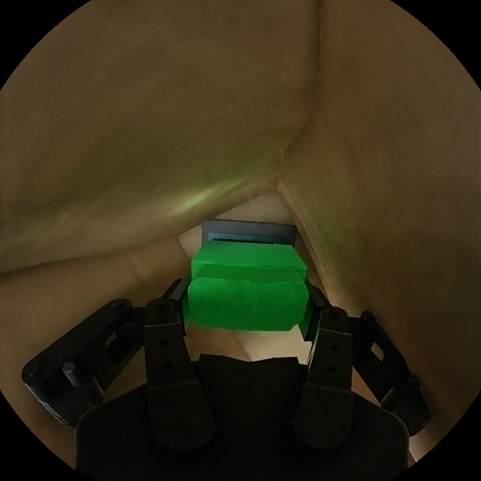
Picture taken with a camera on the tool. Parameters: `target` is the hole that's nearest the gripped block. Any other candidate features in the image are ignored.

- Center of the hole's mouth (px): [241, 269]
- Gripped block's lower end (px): [246, 280]
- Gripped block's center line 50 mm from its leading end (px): [246, 324]
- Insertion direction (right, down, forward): [0.11, -0.12, 0.99]
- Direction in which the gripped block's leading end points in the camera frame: [0.03, -0.28, 0.96]
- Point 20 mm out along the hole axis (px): [239, 275]
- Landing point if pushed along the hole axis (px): [250, 264]

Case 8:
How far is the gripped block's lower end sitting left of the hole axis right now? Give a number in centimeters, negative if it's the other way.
-0.64

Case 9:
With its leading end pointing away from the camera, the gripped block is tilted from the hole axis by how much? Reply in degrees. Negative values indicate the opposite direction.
-7

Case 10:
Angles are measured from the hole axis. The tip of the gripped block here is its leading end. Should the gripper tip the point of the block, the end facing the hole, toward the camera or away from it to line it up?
Away from it

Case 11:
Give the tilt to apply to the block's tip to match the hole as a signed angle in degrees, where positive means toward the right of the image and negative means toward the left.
+7°

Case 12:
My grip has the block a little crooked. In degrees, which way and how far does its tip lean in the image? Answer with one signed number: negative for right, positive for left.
7°

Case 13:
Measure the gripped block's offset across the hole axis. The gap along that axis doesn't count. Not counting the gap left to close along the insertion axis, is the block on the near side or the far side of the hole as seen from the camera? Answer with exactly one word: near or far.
near

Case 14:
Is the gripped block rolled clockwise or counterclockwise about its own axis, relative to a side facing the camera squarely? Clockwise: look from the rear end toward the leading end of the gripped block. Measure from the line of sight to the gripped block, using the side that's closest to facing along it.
Clockwise

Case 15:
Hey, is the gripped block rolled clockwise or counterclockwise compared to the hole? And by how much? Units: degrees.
0 degrees
